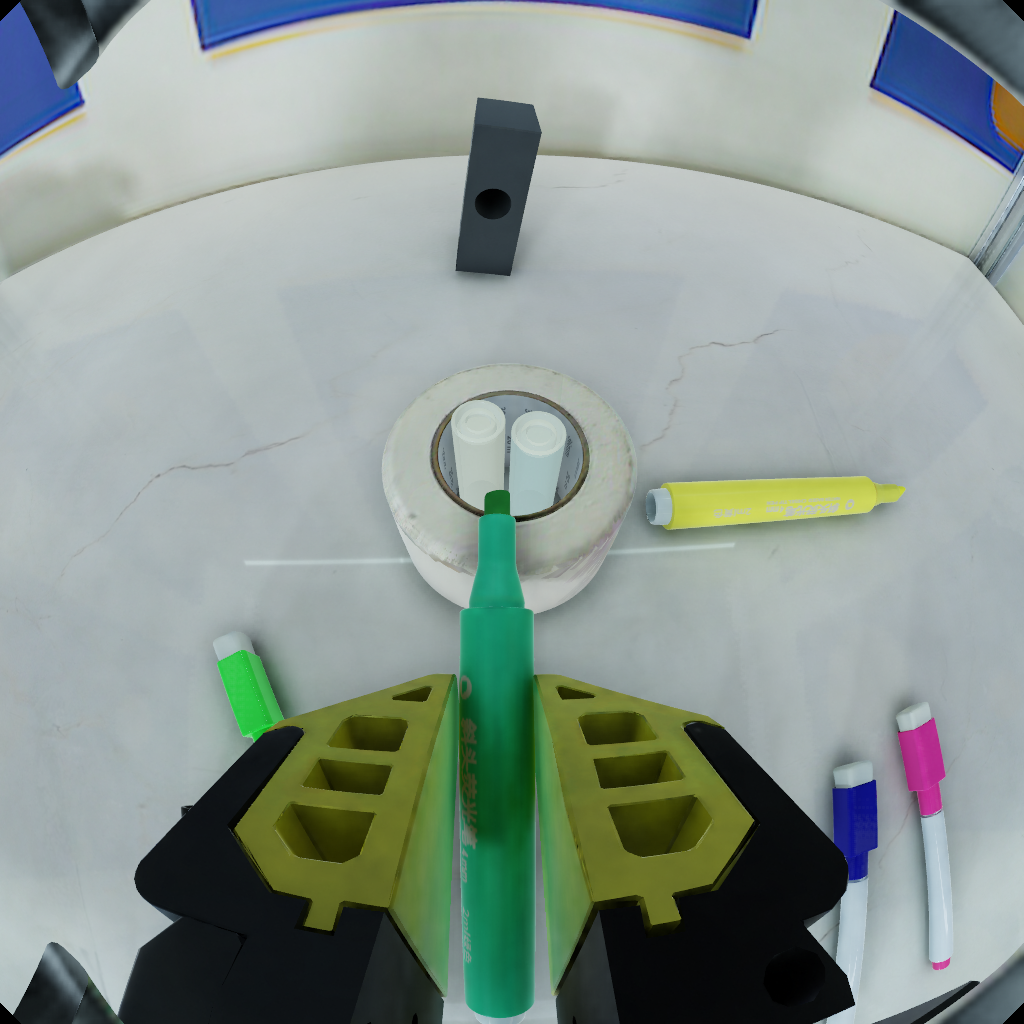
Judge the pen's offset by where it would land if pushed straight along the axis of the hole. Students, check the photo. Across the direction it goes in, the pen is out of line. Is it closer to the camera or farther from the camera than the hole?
Closer
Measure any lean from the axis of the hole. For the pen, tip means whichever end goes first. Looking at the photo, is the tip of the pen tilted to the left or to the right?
To the right.
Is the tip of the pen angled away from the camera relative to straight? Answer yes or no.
no
